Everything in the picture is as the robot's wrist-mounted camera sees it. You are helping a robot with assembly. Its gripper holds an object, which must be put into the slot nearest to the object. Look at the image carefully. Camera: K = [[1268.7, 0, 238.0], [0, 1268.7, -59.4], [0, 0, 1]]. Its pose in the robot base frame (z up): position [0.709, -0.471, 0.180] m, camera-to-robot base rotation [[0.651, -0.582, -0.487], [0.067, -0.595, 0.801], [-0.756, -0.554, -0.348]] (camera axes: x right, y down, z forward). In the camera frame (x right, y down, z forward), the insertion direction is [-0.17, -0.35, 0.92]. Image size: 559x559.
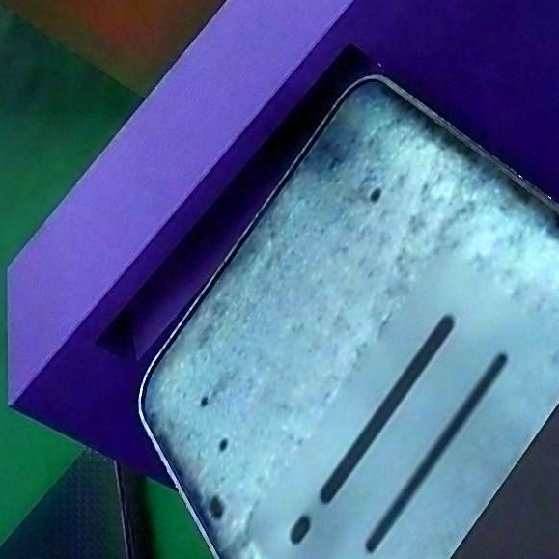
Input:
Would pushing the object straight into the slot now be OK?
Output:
Not yet. Tilt the object's tail end 14 degrees left, pivoting on its leading end. Move the object 2.3 mm left and 1.1 mm closer to the camera. Then push it straight in.
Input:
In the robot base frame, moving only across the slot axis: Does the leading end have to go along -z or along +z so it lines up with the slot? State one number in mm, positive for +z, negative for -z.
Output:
2.2
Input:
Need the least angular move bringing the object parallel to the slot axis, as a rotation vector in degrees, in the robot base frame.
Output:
[-8, -3, -11]
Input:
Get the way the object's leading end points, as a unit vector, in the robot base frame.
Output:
[-0.52, 0.84, 0.14]
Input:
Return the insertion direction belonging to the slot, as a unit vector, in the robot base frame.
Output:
[-0.36, 0.93, 0.00]
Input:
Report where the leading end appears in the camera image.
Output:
[259, 235]
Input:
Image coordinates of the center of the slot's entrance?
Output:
[237, 209]
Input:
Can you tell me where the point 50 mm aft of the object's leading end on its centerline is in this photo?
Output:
[390, 390]
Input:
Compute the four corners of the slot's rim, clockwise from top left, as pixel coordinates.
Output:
[349, 42], [388, 69], [134, 365], [93, 343]
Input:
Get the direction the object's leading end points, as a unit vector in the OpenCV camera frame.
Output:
[-0.39, -0.27, 0.88]
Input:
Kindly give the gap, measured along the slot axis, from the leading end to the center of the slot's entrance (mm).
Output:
9.0 mm
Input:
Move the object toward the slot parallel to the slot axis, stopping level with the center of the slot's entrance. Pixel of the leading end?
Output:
[250, 210]
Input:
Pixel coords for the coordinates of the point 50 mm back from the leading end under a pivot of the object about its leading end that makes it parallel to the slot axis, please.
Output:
[320, 420]
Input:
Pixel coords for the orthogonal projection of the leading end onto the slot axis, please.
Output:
[246, 235]
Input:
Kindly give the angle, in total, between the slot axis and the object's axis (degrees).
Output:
14 degrees
